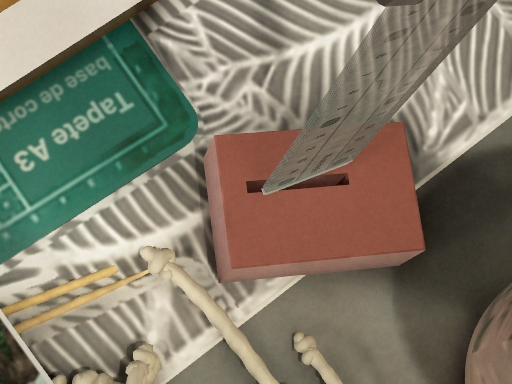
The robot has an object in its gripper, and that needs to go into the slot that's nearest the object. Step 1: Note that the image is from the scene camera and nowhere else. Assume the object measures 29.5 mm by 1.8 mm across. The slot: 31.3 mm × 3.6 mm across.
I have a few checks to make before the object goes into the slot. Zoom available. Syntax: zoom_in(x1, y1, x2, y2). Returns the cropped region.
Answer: zoom_in(180, 20, 430, 270)
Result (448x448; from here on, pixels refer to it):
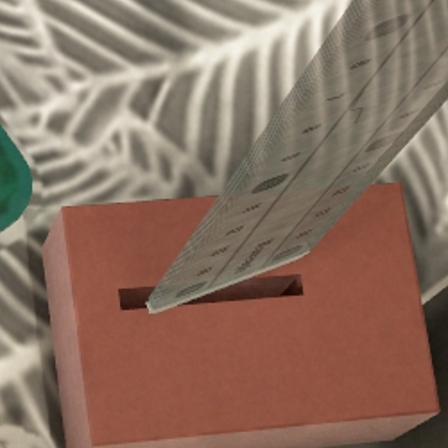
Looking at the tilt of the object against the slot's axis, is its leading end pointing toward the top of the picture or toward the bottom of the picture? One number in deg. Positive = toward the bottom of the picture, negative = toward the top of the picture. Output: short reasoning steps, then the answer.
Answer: Leading end at (225, 281)
50 mm back along its center line: (306, 179)
If it were straight, that would be at (305, 188)
The difference has a component of 8.6 px toward the top of the picture
At about 6.82 px/mm, that's 8.6 / 6.82 = 1.3 mm
Its top leans asin(1.3 / 50) = 1° that way, so its leading end points toward the bottom of the picture
=> +1
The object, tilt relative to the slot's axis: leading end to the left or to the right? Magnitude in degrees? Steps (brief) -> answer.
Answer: Leading end at (225, 281)
50 mm back along its center line: (306, 179)
If it were straight, that would be at (305, 188)
The difference has a component of 1.3 px to the right
At about 6.95 px/mm, that's 1.3 / 6.95 = 0.2 mm
Its top leans asin(0.2 / 50) = 0° that way
=> 0°
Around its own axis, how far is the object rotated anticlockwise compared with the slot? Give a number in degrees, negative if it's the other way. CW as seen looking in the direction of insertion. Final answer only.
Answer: +16
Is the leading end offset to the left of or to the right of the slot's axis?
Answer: Right
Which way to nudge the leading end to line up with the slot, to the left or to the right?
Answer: Left
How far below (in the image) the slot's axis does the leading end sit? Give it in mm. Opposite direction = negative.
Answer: -1.2
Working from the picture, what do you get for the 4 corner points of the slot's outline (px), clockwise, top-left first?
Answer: (118, 289), (300, 274), (303, 295), (120, 310)
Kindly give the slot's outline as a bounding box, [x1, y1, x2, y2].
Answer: [118, 274, 303, 310]
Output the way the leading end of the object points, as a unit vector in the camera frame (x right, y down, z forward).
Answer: [-0.18, 0.27, 0.95]
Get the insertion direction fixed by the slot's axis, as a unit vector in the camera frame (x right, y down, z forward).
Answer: [-0.18, 0.25, 0.95]
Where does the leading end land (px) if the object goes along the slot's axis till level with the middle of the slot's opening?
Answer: (221, 285)
